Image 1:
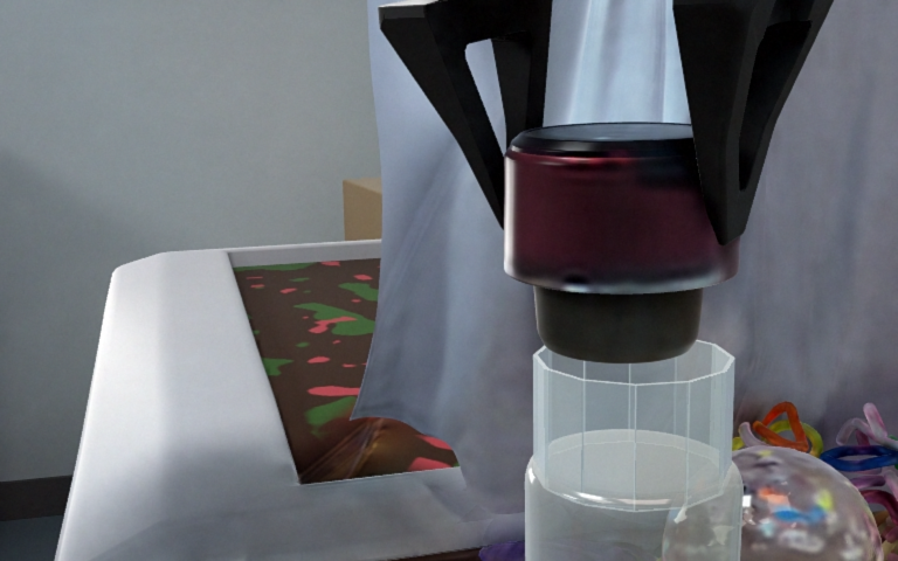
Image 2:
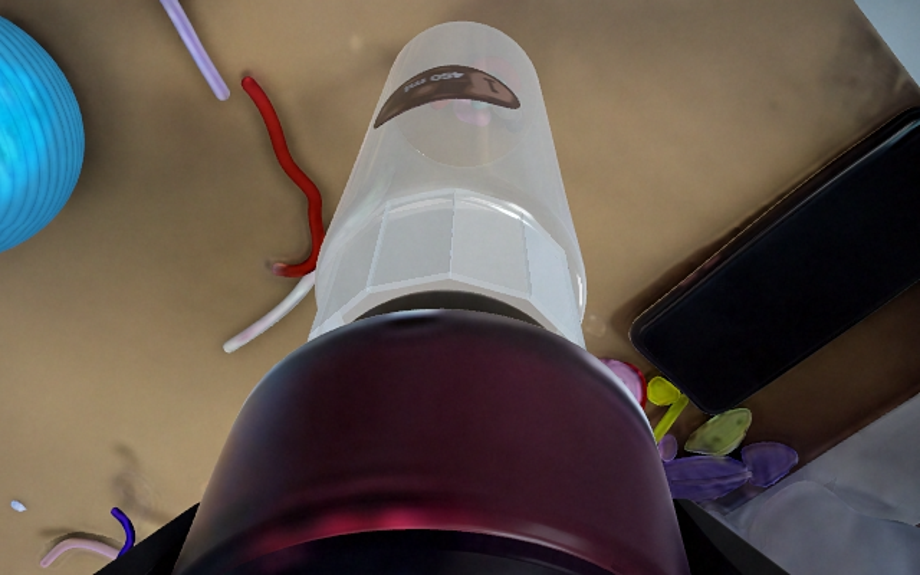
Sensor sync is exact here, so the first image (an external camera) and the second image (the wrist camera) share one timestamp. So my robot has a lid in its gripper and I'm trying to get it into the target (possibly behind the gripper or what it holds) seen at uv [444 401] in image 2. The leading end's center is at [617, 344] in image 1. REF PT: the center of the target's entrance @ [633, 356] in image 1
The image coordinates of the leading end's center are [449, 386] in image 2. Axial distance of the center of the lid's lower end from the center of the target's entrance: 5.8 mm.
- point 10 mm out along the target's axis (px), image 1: [633, 325]
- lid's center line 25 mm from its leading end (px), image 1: [617, 264]
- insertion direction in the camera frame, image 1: [0.02, 0.98, 0.21]
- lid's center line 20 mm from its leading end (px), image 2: [444, 461]
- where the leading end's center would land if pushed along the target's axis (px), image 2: [450, 367]
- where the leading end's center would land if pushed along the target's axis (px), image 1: [616, 362]
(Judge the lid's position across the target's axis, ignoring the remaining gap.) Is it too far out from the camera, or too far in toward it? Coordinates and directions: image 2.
Too far in toward the camera, 9.0 mm.
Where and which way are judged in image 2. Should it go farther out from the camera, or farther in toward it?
Farther out from the camera, 9.0 mm.
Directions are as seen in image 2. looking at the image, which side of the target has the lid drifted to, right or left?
right
